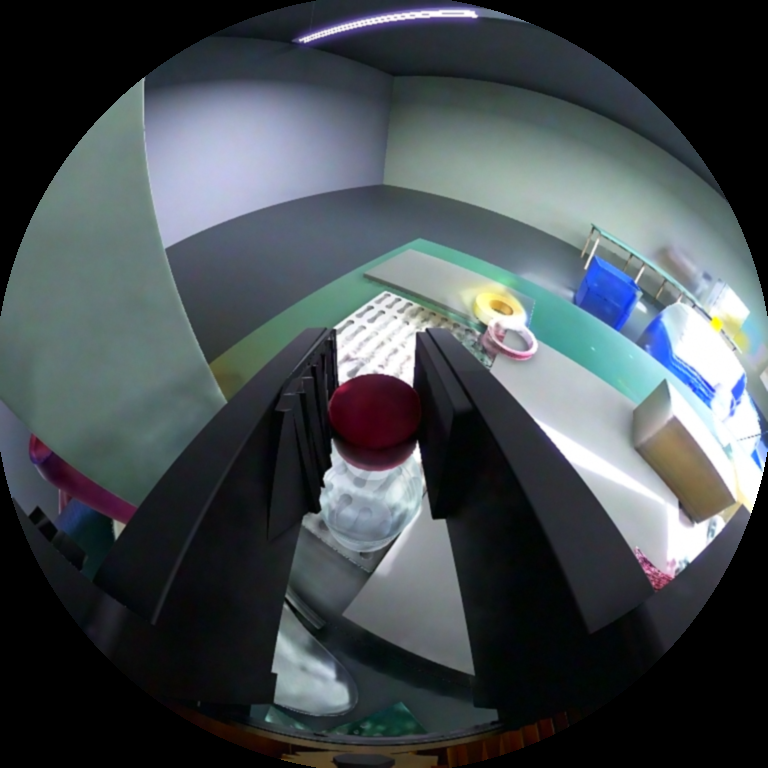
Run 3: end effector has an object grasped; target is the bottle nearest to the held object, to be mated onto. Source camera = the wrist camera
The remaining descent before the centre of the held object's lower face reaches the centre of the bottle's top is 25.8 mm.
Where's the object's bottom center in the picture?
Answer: [375, 434]
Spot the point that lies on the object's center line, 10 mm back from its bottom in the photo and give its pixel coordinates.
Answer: [375, 414]
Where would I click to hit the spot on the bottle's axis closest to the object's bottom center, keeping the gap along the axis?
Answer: [375, 418]
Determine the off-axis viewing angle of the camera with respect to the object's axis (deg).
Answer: 31 degrees
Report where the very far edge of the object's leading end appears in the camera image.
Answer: [379, 401]
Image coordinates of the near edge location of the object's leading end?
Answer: [370, 472]
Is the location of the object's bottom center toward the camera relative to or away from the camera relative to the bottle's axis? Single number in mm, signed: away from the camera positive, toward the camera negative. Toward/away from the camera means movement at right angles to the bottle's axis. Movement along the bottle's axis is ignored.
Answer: -6
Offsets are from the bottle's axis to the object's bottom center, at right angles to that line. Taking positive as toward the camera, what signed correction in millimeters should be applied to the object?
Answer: -6 mm
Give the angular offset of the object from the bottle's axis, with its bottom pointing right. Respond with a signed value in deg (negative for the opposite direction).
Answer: 4
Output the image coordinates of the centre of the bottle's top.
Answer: [371, 454]
